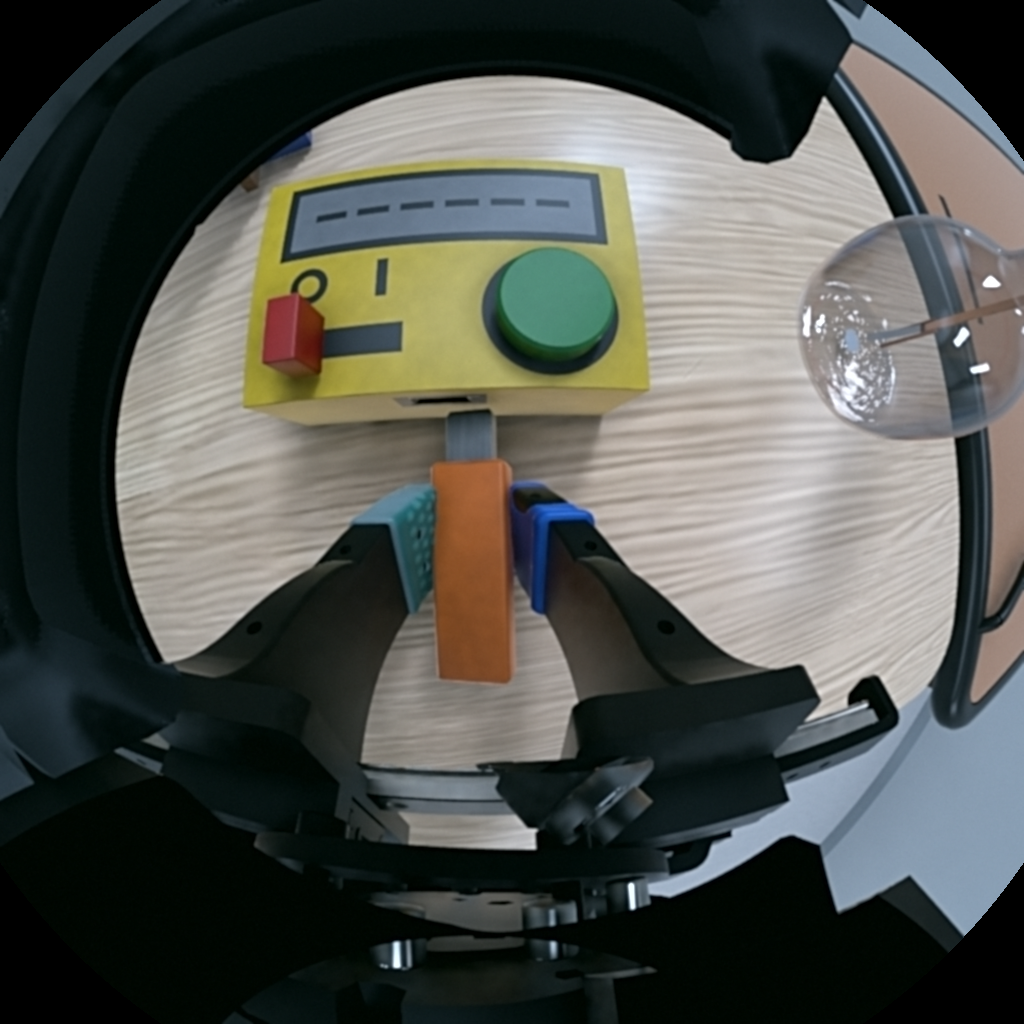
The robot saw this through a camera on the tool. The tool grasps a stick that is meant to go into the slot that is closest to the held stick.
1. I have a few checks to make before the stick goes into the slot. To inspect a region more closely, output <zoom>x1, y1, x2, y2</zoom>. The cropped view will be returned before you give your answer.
<zoom>360, 360, 590, 590</zoom>
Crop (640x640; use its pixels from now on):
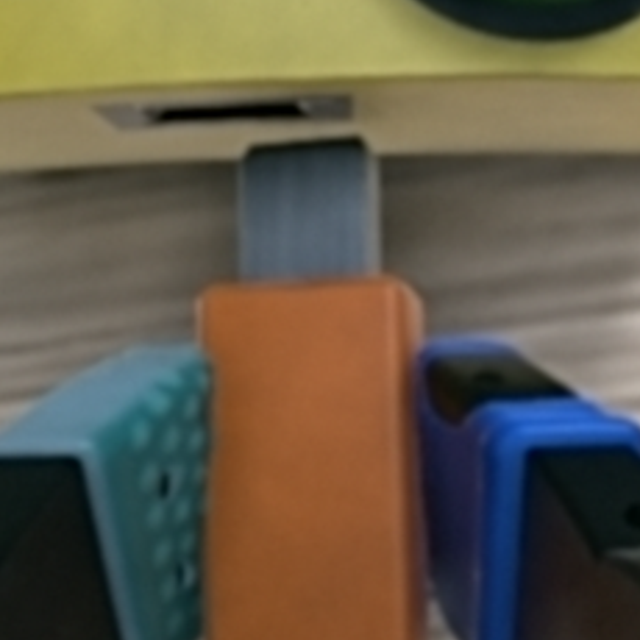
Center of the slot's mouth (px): [227, 112]
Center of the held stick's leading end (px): [309, 143]
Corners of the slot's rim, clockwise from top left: [144, 109], [302, 102], [305, 116], [158, 123]
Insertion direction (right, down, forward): [-0.03, -1.00, -0.08]
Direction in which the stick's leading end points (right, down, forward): [-0.02, -1.00, 0.04]
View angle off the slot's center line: 80°
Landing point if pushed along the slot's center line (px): [308, 113]
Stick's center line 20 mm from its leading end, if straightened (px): [314, 349]

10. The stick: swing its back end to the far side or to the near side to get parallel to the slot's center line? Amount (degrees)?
Far side, 7°

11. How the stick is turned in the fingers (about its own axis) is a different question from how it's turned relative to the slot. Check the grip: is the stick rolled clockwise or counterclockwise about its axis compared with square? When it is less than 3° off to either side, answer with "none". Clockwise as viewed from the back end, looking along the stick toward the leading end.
Counterclockwise

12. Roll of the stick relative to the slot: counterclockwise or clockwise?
Counterclockwise

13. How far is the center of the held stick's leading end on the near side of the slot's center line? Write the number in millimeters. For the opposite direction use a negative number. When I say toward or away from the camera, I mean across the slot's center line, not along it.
-1

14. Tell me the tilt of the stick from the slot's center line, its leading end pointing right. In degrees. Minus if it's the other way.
1
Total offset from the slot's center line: 8 mm
